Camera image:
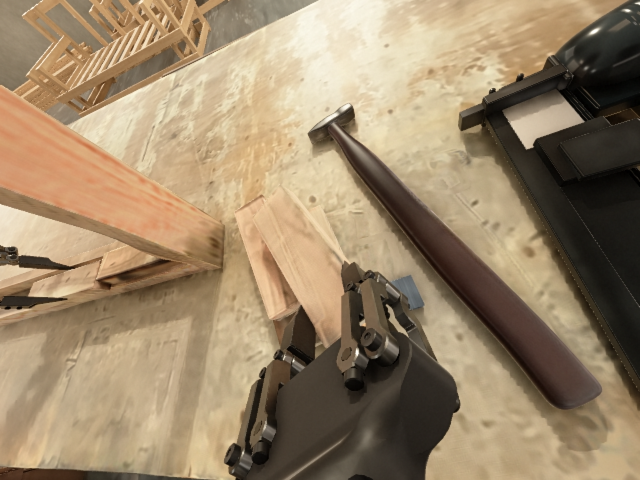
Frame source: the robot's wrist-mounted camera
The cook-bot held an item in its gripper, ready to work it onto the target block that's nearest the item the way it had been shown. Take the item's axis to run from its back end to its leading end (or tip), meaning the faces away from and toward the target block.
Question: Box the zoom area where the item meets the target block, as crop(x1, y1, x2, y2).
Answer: crop(200, 160, 460, 420)
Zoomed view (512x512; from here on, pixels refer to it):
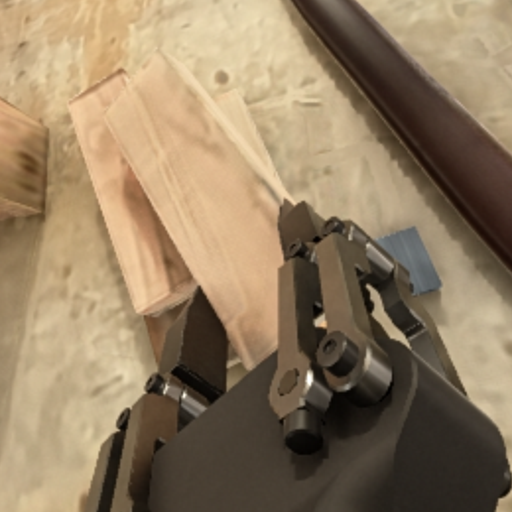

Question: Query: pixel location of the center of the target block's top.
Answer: (244, 205)

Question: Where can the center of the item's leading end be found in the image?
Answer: (221, 189)

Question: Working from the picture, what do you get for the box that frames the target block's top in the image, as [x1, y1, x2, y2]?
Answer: [173, 87, 343, 360]

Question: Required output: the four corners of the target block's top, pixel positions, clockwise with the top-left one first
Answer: (173, 119), (236, 87), (343, 324), (256, 360)

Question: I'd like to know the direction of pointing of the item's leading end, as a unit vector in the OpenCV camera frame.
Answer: [0.52, 0.24, 0.82]

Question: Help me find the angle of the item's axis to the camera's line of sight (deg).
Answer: 35 deg

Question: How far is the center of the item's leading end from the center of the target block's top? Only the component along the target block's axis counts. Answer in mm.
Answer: Hard to tell from this far: probably 17 to 43 mm. A closer look would settle it.

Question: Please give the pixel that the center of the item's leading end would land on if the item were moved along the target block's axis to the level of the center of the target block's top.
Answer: (242, 209)

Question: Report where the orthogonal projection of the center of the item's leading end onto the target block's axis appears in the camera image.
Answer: (224, 185)

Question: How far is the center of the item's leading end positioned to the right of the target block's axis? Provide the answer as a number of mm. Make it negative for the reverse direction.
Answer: -1.2

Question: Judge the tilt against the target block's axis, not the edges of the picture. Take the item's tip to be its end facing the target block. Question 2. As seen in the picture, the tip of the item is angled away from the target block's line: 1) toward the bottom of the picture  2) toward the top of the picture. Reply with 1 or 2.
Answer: 2

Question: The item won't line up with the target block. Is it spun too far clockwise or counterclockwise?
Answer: It's spun 14° too far counterclockwise.

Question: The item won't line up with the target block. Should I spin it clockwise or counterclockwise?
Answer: Spin it 14° clockwise.

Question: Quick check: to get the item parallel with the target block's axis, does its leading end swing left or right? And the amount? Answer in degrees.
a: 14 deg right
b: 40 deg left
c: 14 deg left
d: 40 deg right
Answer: c

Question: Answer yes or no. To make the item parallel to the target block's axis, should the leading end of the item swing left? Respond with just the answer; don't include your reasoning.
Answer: Yes

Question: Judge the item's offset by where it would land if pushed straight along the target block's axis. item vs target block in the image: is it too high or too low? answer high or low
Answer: low

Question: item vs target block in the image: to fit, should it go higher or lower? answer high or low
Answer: high
